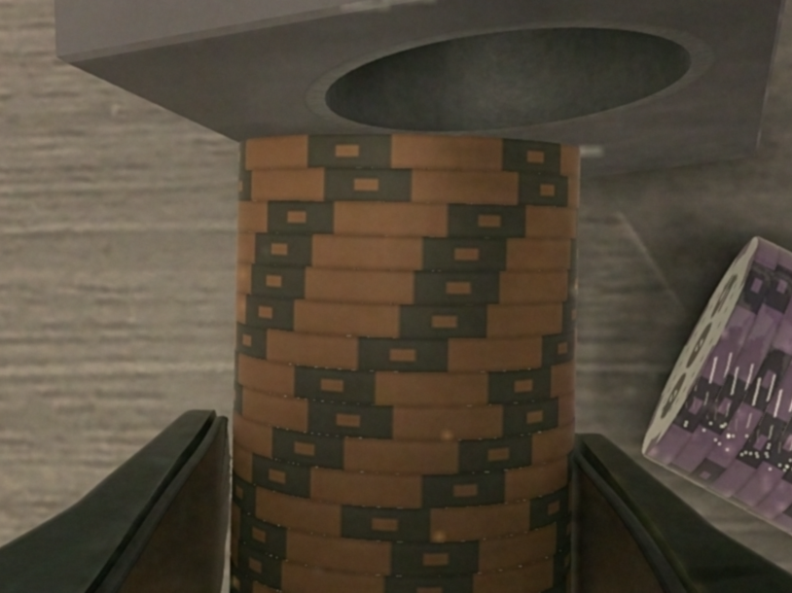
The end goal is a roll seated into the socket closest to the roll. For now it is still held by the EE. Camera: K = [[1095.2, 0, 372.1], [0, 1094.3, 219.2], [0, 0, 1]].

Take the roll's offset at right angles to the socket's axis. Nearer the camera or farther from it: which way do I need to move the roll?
Farther from it.
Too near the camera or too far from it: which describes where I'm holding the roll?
Too near the camera.
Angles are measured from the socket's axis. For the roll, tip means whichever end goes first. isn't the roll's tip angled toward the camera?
yes
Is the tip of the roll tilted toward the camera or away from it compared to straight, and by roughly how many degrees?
Toward the camera, 8°
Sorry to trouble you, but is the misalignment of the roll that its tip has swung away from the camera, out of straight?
No
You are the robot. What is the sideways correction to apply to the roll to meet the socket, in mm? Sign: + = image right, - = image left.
+12 mm
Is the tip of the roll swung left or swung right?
It's swung right.
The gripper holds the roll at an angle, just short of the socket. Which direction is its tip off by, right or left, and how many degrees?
Right, 6 degrees
